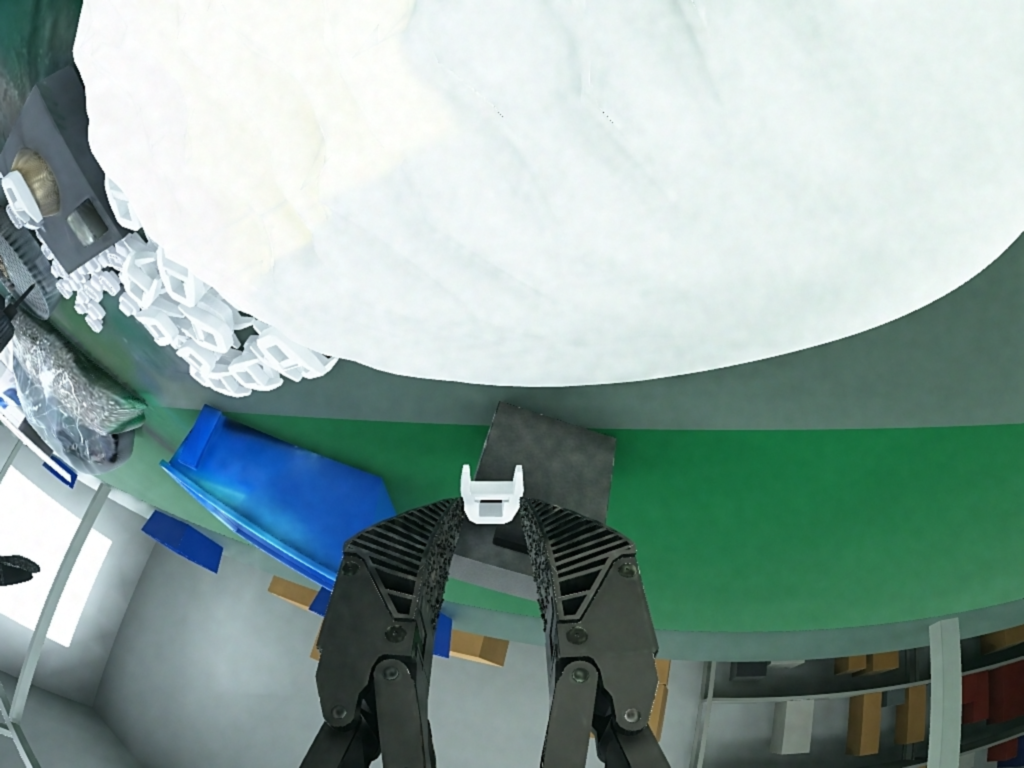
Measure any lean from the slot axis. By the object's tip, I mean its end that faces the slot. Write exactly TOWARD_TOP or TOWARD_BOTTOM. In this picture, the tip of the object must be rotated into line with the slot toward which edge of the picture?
TOWARD_TOP

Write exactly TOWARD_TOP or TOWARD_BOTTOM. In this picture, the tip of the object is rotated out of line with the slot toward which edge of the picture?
TOWARD_BOTTOM

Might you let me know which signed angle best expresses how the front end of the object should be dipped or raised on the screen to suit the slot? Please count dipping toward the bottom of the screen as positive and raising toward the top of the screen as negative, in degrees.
-14°

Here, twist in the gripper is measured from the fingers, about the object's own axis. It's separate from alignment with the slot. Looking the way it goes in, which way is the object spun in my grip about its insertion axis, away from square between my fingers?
Counterclockwise

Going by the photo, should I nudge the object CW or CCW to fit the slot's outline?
Nudge it 15° CW.

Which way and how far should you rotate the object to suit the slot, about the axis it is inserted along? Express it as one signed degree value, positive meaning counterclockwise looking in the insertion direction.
-15°

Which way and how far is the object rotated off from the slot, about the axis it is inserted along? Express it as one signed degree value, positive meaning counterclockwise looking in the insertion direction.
+15°

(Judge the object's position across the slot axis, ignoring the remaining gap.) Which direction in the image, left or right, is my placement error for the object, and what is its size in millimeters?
Left, 14.5 mm

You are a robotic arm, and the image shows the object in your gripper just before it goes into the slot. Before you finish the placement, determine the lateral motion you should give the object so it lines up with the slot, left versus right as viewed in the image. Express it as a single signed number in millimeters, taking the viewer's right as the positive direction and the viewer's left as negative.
+14.5 mm

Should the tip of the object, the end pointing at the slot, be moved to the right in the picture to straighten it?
No

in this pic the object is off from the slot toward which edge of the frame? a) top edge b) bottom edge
a

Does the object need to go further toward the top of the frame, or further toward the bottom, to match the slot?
Further toward the bottom
